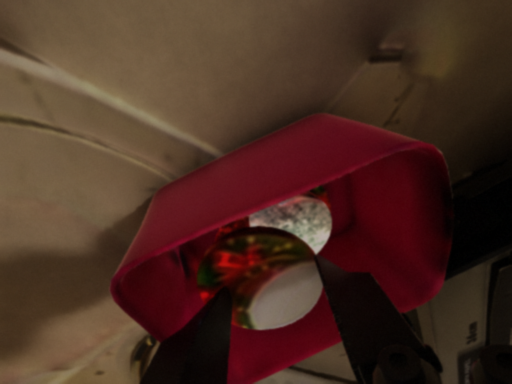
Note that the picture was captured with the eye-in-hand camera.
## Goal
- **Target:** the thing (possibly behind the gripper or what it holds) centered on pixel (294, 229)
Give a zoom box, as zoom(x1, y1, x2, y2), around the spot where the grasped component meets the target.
zoom(60, 94, 350, 384)
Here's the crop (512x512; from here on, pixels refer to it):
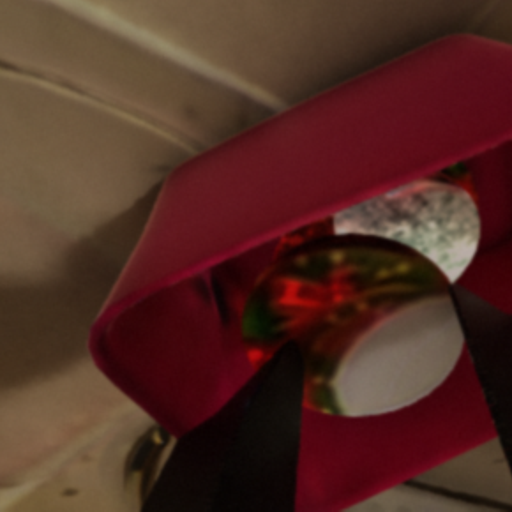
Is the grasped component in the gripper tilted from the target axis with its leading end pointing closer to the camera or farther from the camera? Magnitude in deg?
Farther, 10 degrees
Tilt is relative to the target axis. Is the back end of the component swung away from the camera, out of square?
No
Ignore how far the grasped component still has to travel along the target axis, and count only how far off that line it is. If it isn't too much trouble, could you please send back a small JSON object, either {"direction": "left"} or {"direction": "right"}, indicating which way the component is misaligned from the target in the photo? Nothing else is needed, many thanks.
{"direction": "left"}
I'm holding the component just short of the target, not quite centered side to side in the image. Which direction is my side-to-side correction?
Rightward.
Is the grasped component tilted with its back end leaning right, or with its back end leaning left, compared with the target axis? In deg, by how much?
Left, 9 degrees
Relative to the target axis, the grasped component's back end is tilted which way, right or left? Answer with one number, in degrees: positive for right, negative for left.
-9
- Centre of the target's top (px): (413, 239)
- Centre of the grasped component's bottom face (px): (352, 327)
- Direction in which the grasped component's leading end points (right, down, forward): [0.02, -0.39, 0.92]
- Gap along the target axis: 28.1 mm
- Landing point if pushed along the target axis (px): (333, 254)
